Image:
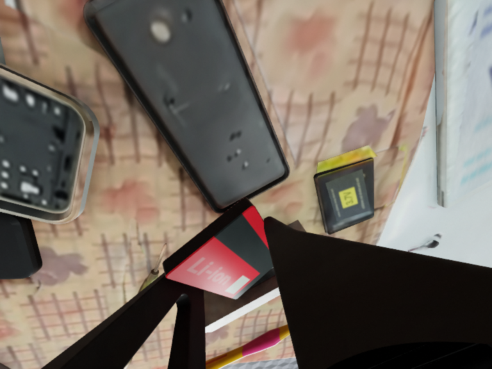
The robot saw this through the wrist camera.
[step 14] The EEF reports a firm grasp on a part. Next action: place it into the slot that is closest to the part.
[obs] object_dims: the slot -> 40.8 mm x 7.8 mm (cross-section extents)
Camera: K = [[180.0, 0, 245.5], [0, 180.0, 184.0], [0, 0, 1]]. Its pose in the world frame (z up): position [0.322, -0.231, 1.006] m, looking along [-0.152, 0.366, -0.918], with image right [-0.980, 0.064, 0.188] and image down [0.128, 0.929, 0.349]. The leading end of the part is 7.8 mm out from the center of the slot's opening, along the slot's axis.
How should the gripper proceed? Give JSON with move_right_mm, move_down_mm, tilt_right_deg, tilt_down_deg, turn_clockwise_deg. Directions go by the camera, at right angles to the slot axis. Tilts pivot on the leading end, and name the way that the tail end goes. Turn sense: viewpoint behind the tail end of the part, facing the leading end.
{"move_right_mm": 2.6, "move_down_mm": -1.7, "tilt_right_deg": 1, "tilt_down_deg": 2, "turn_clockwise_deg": 12}
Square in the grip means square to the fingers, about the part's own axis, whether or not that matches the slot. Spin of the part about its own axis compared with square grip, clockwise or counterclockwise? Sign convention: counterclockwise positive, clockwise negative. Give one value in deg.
17
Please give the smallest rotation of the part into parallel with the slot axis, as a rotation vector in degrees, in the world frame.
[-2, -1, 0]
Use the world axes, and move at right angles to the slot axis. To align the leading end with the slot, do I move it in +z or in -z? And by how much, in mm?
0.5 mm -z
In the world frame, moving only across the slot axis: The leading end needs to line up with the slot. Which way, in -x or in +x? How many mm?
2.7 mm -x
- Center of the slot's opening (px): (265, 272)
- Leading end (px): (258, 273)
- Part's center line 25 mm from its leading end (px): (244, 262)
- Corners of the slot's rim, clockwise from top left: (236, 281), (289, 252), (295, 263), (240, 293)
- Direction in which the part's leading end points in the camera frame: [0.34, 0.59, 0.74]
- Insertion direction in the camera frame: [0.32, 0.56, 0.76]
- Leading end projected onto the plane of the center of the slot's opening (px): (261, 275)
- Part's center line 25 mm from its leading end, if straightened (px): (245, 264)
